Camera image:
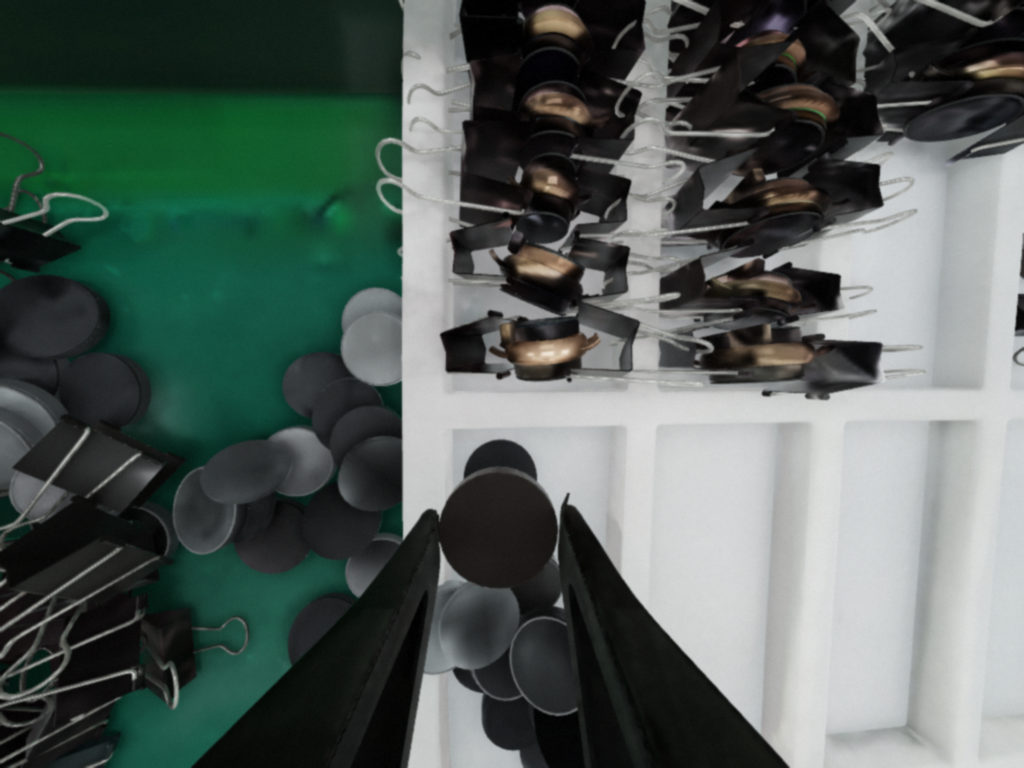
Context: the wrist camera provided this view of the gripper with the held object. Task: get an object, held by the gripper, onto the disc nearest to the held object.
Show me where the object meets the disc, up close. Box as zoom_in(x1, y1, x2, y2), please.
zoom_in(340, 350, 640, 650)
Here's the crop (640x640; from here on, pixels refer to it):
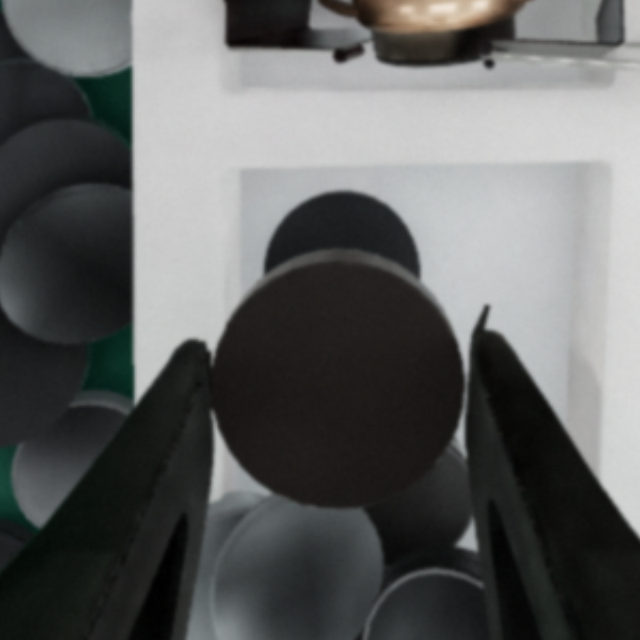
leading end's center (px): [339, 364]
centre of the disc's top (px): [343, 274]
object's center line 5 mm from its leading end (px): [338, 381]
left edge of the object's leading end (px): [223, 382]
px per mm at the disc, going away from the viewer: 3.9
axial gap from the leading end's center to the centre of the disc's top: 77 mm
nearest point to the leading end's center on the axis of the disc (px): [376, 448]
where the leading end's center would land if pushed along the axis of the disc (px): [322, 225]
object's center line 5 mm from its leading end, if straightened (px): [341, 380]
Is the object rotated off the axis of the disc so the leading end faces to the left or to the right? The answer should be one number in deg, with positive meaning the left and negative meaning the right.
-4.9
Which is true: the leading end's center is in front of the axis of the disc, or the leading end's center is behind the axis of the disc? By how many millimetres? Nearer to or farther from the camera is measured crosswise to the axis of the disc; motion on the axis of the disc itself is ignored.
13 mm in front
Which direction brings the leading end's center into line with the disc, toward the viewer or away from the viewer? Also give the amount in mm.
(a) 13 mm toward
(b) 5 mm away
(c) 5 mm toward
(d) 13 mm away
d
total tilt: 4.9°
